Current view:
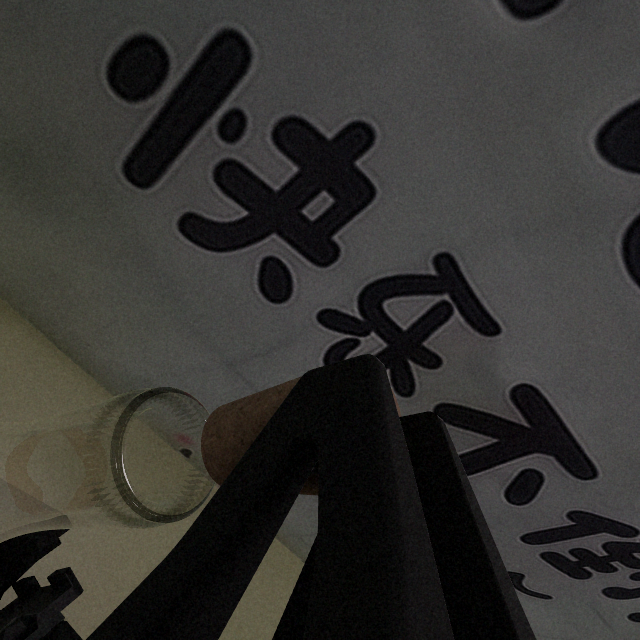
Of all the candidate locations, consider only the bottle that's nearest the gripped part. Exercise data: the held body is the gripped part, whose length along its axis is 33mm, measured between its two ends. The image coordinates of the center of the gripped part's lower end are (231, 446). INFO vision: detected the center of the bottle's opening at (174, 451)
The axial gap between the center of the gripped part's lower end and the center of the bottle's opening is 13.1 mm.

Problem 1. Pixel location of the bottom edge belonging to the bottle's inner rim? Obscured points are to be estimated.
(179, 506)
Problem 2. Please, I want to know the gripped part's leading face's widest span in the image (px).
87
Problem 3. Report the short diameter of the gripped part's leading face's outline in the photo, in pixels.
63
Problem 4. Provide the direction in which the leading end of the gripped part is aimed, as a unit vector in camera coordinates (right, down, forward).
[-0.78, 0.24, 0.58]
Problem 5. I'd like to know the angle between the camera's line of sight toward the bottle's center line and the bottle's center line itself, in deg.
38
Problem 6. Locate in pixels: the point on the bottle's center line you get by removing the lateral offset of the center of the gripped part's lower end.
(216, 444)
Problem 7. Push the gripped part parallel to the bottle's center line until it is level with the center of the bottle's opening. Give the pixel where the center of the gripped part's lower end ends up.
(188, 452)
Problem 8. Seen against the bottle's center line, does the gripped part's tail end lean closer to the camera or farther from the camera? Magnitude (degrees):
0°
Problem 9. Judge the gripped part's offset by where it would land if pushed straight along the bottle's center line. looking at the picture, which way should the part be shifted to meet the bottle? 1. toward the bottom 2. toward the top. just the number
2
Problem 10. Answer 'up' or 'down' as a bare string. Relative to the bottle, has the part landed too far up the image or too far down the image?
down
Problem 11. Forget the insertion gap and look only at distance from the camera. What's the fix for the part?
Move it toward the camera.
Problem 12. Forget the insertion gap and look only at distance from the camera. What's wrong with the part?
Too far from the camera.
